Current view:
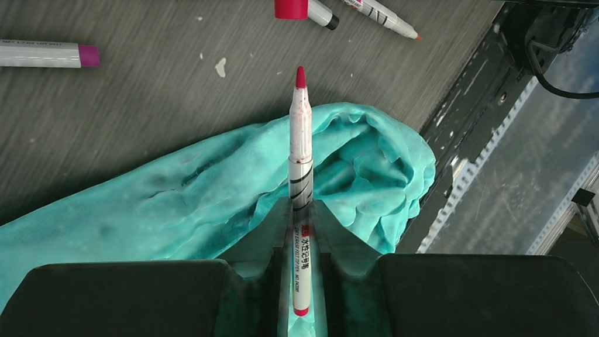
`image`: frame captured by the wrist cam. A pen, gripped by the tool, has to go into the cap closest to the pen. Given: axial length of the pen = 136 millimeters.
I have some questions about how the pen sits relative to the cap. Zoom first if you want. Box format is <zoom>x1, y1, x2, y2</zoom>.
<zoom>220, 0, 400, 180</zoom>
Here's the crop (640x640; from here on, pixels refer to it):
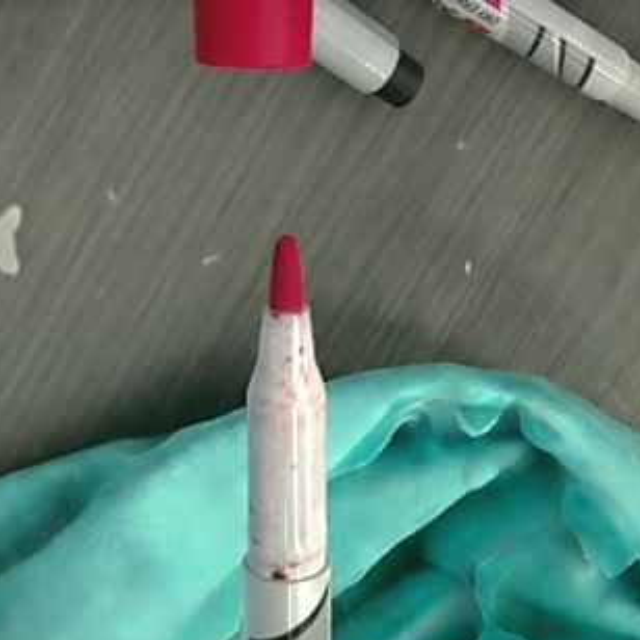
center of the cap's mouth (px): [252, 64]
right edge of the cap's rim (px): [302, 64]
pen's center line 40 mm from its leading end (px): [286, 589]
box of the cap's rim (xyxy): [204, 60, 302, 68]
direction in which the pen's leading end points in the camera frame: [0.00, -0.84, -0.54]

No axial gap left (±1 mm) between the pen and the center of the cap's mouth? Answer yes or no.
no
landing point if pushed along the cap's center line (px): [288, 68]

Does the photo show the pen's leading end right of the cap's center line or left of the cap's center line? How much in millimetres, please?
right, 3.3 mm

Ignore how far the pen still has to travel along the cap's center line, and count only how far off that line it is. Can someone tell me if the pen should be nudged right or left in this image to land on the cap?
It should be nudged left.

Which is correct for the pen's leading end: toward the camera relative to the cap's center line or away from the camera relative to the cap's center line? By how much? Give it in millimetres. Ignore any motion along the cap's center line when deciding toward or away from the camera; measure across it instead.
Hard to tell from this view: somewhere between 10.0 mm toward and 1.0 mm away. A closer look or another angle would help.

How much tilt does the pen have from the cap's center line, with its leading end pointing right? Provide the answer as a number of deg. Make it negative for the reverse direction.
-1.1
